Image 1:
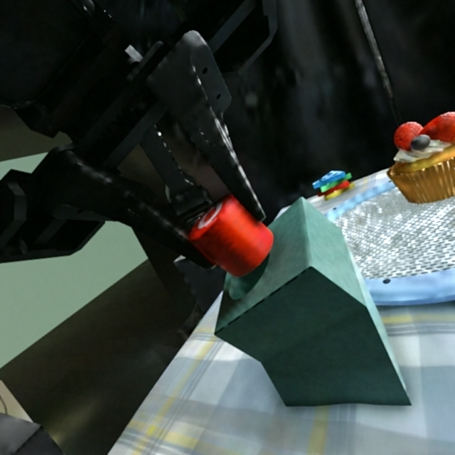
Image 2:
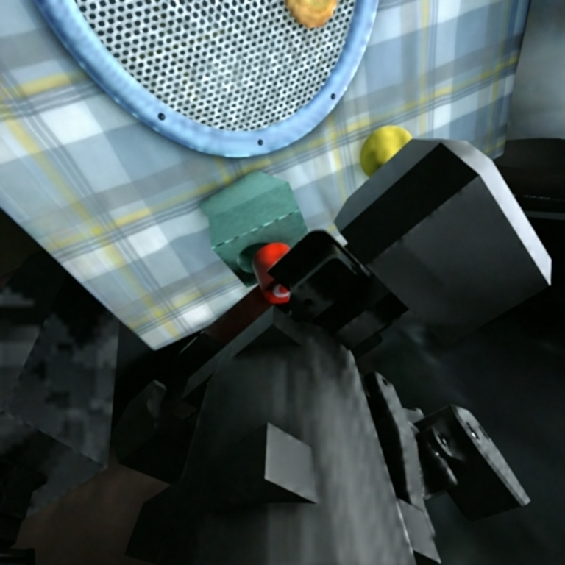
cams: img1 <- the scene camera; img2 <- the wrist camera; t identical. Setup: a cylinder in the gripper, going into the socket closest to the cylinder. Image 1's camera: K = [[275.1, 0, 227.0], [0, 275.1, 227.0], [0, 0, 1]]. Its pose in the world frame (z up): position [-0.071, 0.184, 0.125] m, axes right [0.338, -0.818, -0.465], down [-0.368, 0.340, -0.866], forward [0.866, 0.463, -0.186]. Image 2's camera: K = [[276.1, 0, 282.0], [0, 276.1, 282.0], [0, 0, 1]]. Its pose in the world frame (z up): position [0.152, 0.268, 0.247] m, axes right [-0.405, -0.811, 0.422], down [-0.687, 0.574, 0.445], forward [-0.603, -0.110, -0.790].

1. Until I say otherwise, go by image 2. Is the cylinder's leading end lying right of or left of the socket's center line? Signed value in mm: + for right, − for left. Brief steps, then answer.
Leading end at (272,259), socket at (259,258)
Gap along the axis ≈ 6.0 mm
Pushed straight in, it lands at (270,252)
Its miss has a component of 11.8 px right
Scale that way ≈ 1.39 px/mm
Offset = 11.8 / 1.39 = 8.5 mm
So: 8.5

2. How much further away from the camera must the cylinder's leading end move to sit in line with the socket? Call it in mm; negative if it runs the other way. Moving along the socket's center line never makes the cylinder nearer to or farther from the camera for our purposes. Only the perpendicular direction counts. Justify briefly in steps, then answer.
Image 2: leading end at (272,259), socket at (259,258)
Image 1: leading end at (251,253), socket at (248,271)
Let g be the gap along the axis, d the offset away from image 2's camera, and s the offset to the right in image 2
s ≈ 8.5 mm
In image 2 it looks 2.1 mm out along the axis: 0.75 g + 0.66 d - 0.02 s = 2.1
In image 1 it looks 3.8 mm out along the axis: 0.92 g - 0.25 d - 0.31 s = 3.8
Solving: g = 6.1 mm, d = -3.4 mm
So: 3.4

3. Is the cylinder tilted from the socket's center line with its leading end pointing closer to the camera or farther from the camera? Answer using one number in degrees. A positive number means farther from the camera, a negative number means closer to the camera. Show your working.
Leading end at (272,259)
10 mm back along its center line: (276,268)
If it were straight, that would be at (274,269)
The difference has a component of 0.4 px closer to the camera
At about 0.92 px/mm, that's 0.4 / 0.92 = 0.4 mm
Its tail end leans asin(0.4 / 10) = 2° that way, so its leading end points farther from the camera
So: 2

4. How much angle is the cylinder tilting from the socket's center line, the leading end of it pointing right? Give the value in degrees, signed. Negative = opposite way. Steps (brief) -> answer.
Leading end at (272,259)
10 mm back along its center line: (276,268)
If it were straight, that would be at (274,269)
The difference has a component of 1.9 px right
At about 1.46 px/mm, that's 1.9 / 1.46 = 1.3 mm
Its tail end leans asin(1.3 / 10) = 7° that way, so its leading end points left
So: -7

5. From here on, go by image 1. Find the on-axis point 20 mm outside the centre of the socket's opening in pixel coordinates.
(218,250)

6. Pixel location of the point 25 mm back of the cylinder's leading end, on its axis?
(215,221)

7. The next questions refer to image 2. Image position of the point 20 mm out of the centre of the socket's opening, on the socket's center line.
(264,280)

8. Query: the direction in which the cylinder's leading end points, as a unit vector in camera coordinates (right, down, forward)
[-0.34, -0.72, 0.60]

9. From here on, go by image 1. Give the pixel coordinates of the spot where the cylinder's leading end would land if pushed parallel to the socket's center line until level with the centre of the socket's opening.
(260,260)

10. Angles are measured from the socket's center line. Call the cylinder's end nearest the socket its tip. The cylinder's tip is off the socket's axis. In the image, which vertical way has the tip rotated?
Down
